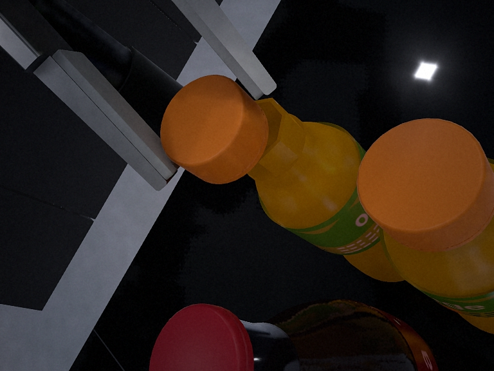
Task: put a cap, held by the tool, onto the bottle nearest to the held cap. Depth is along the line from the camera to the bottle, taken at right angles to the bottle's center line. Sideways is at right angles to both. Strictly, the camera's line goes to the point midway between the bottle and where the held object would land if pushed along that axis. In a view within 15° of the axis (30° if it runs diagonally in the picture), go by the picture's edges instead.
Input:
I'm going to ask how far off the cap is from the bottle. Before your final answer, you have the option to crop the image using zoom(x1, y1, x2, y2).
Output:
zoom(140, 40, 330, 230)
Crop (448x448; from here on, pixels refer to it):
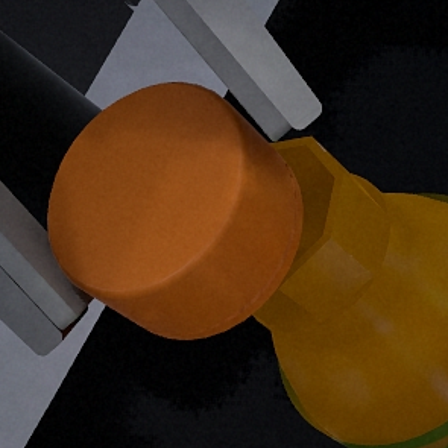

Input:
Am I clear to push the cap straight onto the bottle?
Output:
Not yet. Tilt the cap's back end 10° away from the viewer, pivoting on its leading end. Shift the cap 8 mm toward the top of the picture and 2 mm toward the viewer. Then slide it straight on.

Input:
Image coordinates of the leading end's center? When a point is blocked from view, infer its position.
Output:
(204, 236)

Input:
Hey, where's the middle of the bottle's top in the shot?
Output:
(266, 214)

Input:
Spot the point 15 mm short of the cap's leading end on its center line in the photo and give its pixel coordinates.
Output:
(149, 193)

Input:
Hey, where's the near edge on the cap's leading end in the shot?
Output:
(275, 294)

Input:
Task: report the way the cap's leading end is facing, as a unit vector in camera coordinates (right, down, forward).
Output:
[0.46, 0.30, 0.84]

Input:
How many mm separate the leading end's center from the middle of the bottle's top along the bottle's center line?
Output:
6 mm

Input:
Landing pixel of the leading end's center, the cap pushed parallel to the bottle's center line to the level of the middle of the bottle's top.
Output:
(226, 252)
